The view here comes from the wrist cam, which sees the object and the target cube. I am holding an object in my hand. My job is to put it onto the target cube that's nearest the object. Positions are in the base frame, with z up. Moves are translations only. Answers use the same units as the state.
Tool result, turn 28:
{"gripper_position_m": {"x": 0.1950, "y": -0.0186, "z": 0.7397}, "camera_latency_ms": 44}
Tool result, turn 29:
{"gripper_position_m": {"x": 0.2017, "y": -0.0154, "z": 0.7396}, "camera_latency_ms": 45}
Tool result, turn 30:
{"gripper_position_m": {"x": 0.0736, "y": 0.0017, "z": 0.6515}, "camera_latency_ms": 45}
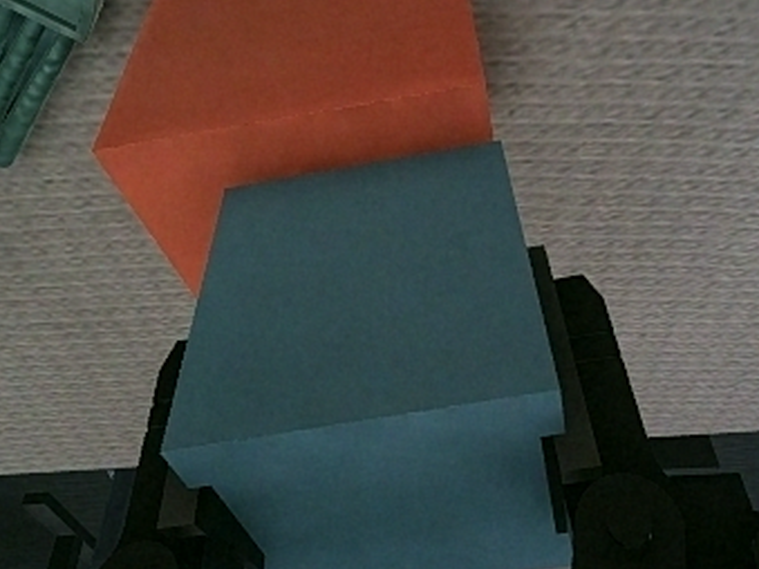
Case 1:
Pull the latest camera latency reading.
45 ms

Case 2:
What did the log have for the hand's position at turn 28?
{"x": 0.1950, "y": -0.0186, "z": 0.7397}
